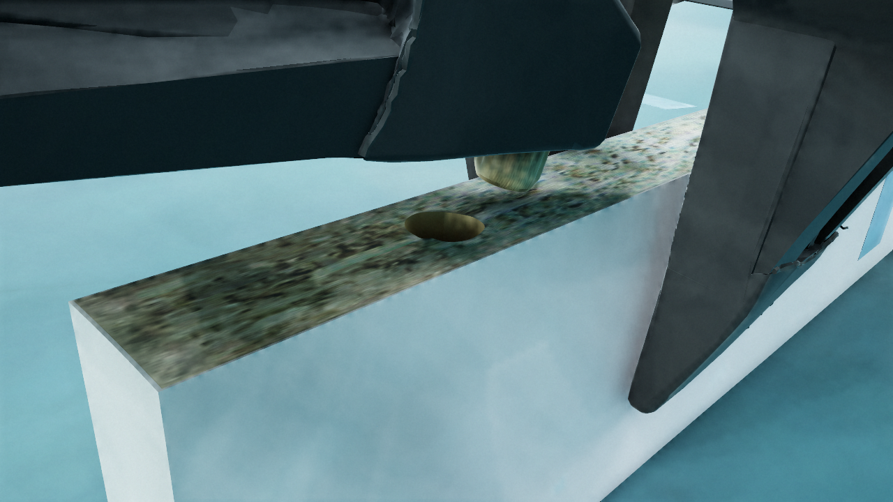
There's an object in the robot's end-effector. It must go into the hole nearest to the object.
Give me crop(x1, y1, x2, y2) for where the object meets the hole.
crop(340, 70, 600, 330)
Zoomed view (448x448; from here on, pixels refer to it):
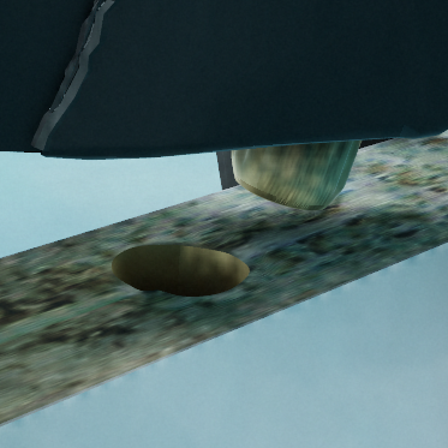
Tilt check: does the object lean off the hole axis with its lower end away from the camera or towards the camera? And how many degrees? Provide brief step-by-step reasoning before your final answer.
If it were straight, the object would be seen about 70° from end-on
It's seen about 77° from end-on
Its top leans 77 - 70 = 7° away from the camera, so its lower end points towards the camera
=> towards, 7°
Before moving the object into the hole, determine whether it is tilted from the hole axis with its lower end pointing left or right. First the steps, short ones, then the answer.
Lower end at (279, 195)
10 mm back along its center line: (329, 44)
If it were straight, that would be at (295, 40)
The difference has a component of 35.7 px right
At about 16.42 px/mm, that's 35.7 / 16.42 = 2.2 mm
Its top leans asin(2.2 / 10) = 13° that way, so its lower end points left
=> left
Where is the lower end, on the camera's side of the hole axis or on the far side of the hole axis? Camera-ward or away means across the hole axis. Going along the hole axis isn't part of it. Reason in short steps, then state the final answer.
Lower end at (279, 195), hole at (181, 269)
Gap along the axis ≈ 2.9 mm
Pushed straight in, it lands at (275, 237)
Its miss has a component of 39.4 px away from the camera
Scale that way ≈ 6.28 px/mm
Offset = 39.4 / 6.28 = 6.3 mm
=> far side
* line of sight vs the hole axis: 66°
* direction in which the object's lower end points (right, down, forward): [-0.29, 0.90, 0.33]
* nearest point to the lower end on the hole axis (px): (184, 224)
